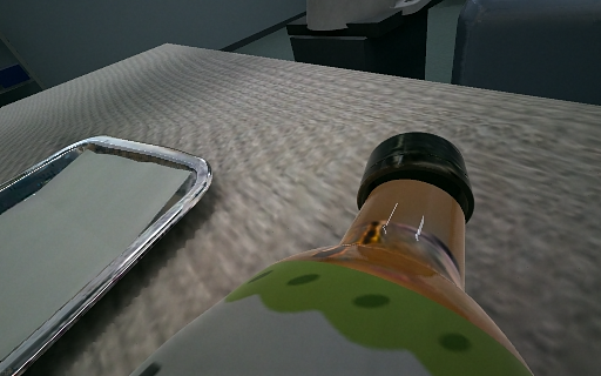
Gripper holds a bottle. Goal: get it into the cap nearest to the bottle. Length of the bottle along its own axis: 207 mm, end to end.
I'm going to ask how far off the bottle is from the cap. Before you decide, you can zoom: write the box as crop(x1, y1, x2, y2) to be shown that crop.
crop(280, 70, 540, 330)
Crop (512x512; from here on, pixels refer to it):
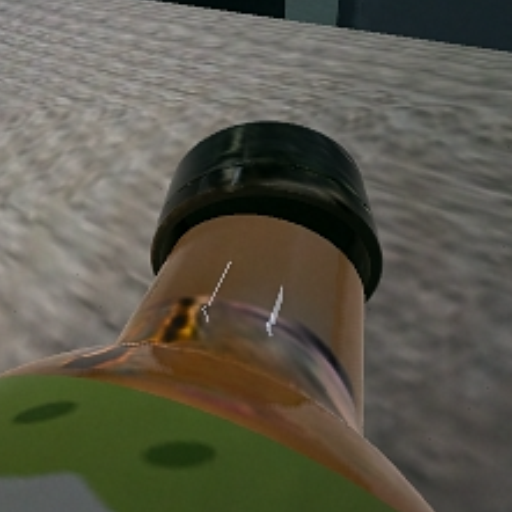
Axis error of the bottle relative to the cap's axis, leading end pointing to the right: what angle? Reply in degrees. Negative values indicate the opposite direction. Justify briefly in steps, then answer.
Leading end at (259,287)
20 mm back along its center line: (224,402)
If it were straight, that would be at (255,412)
The difference has a component of 31.5 px to the left
At about 8.98 px/mm, that's 31.5 / 8.98 = 3.5 mm
Its tail end leans asin(3.5 / 20) = 10° that way, so its leading end points to the right
So: 10
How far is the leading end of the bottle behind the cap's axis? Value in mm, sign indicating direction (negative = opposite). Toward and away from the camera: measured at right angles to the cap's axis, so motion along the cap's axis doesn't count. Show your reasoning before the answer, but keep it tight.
Leading end at (259,287), cap at (258,271)
Gap along the axis ≈ 3.3 mm
Pushed straight in, it lands at (259,270)
Its miss has a component of 1.2 px toward the viewer
Scale that way ≈ 4.76 px/mm
Offset = 1.2 / 4.76 = 0.3 mm
So: -0.3
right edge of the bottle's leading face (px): (364,306)
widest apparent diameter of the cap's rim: 211 px
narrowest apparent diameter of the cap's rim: 136 px
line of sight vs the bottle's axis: 46 degrees
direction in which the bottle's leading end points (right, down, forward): [0.46, -0.63, 0.63]
